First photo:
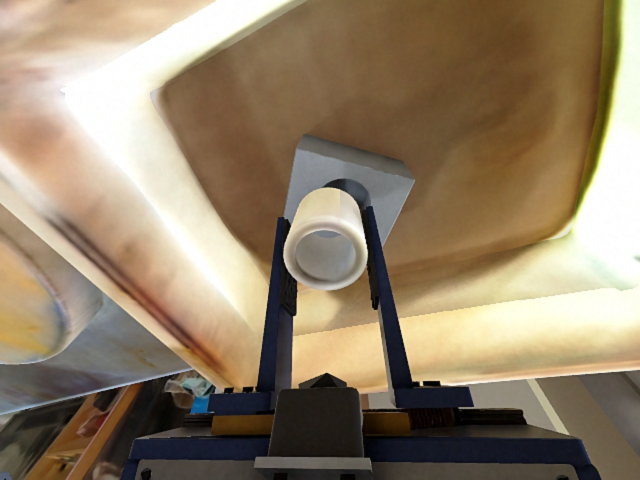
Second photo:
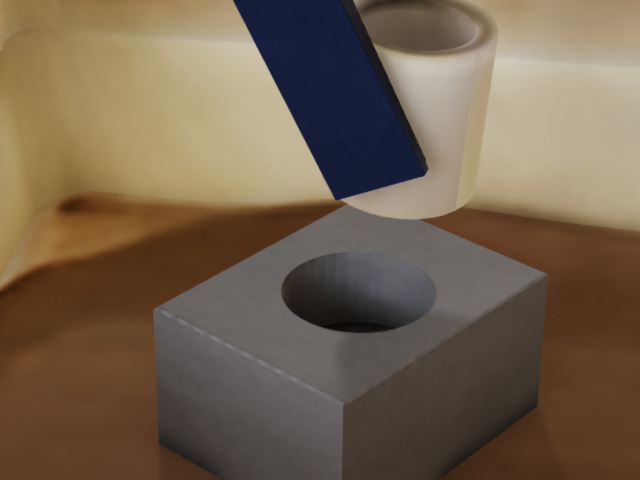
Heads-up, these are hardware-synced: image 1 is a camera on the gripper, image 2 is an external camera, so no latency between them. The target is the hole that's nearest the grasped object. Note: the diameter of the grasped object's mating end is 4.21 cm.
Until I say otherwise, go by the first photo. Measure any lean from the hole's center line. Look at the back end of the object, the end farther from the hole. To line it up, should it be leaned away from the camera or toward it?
Away
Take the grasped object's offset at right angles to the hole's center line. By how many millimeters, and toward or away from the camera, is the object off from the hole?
6.4 mm toward the camera.
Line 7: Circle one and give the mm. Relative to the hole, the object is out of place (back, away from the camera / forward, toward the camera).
Forward, toward the camera, 6.4 mm
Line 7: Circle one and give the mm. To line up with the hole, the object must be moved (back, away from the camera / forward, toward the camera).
Back, away from the camera, 6.4 mm
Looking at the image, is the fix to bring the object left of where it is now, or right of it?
The fix is to bring it right.
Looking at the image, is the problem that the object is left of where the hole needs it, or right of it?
It's left of it.
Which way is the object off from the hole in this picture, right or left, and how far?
Left, 10.2 mm
